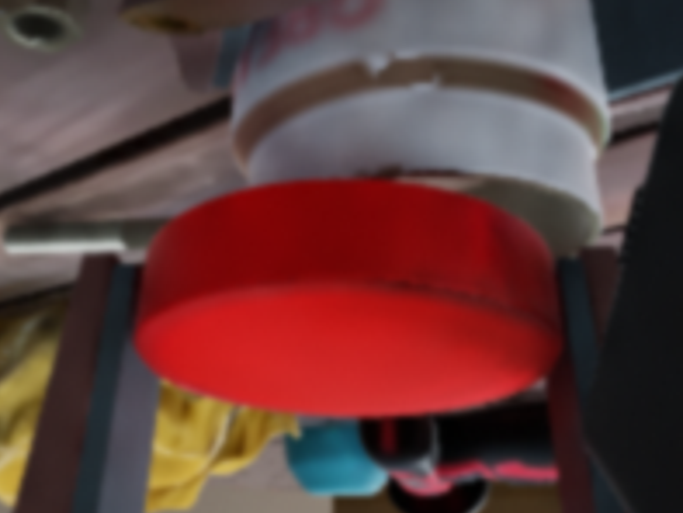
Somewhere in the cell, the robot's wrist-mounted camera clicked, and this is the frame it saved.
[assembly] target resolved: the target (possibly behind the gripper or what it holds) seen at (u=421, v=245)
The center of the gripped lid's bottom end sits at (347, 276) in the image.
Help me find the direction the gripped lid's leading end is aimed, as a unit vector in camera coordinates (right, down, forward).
[0.02, -0.85, 0.53]
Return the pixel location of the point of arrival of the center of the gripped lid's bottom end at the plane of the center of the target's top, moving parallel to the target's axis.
(347, 239)
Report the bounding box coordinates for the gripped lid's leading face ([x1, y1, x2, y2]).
[146, 176, 551, 342]
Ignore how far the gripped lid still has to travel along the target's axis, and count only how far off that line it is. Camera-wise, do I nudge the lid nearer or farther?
farther
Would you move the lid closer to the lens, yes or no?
No
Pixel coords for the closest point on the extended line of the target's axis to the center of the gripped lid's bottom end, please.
(423, 281)
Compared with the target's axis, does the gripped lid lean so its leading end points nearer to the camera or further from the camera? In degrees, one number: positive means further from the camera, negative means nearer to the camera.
6
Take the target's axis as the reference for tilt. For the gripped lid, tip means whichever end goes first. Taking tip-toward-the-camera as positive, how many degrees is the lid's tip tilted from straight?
-6 degrees
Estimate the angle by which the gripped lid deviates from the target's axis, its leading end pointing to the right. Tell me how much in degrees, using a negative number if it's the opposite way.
1
